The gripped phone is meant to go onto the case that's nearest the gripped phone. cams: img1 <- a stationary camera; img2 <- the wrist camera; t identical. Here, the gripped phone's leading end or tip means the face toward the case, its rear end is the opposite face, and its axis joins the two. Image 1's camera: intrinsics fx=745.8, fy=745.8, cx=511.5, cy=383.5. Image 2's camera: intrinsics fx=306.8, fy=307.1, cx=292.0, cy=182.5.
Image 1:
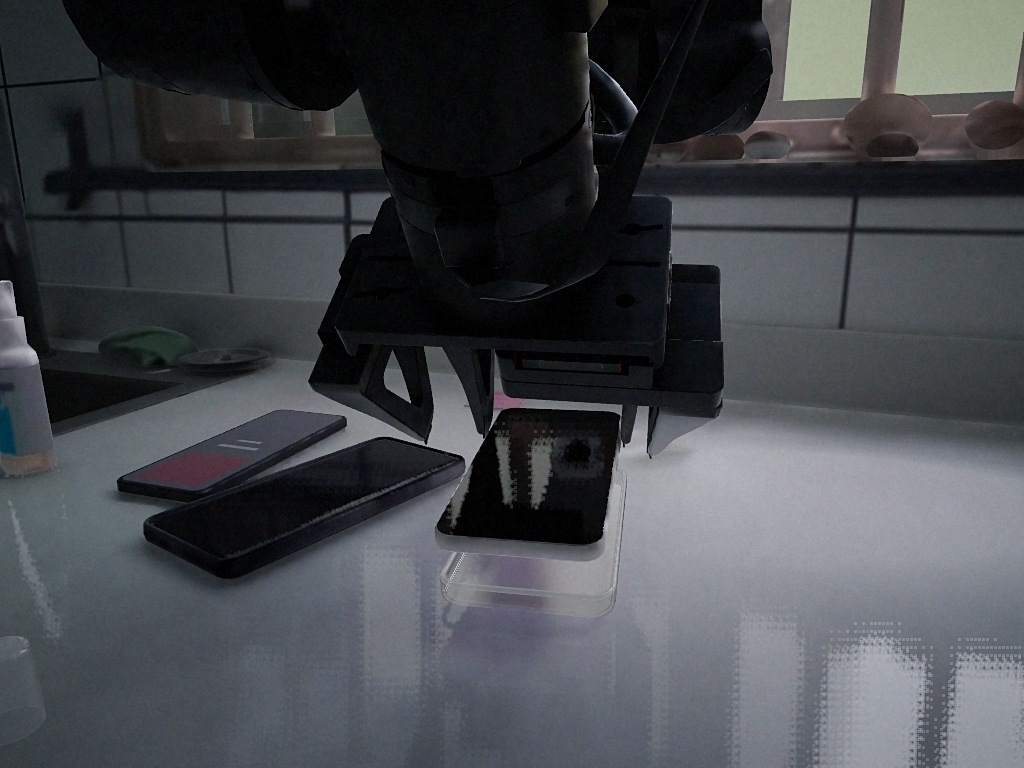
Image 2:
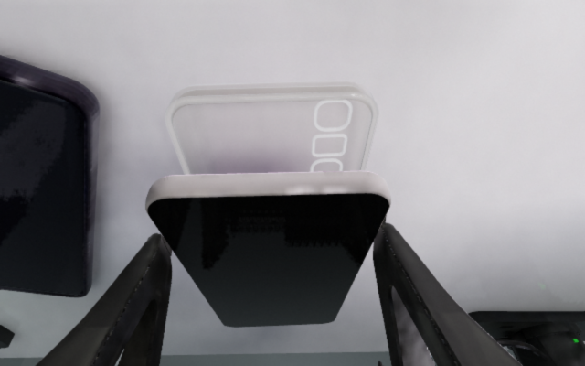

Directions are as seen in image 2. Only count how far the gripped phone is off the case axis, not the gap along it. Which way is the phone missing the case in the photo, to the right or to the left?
It's missing it to the left.
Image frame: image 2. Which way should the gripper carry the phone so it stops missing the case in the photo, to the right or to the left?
It should carry it to the right.
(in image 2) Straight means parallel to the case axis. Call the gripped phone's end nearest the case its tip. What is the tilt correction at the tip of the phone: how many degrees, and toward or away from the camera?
5° away from the camera
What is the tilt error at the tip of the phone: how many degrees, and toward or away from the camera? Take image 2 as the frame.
5° toward the camera
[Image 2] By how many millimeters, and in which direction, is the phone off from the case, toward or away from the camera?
4 mm away from the camera
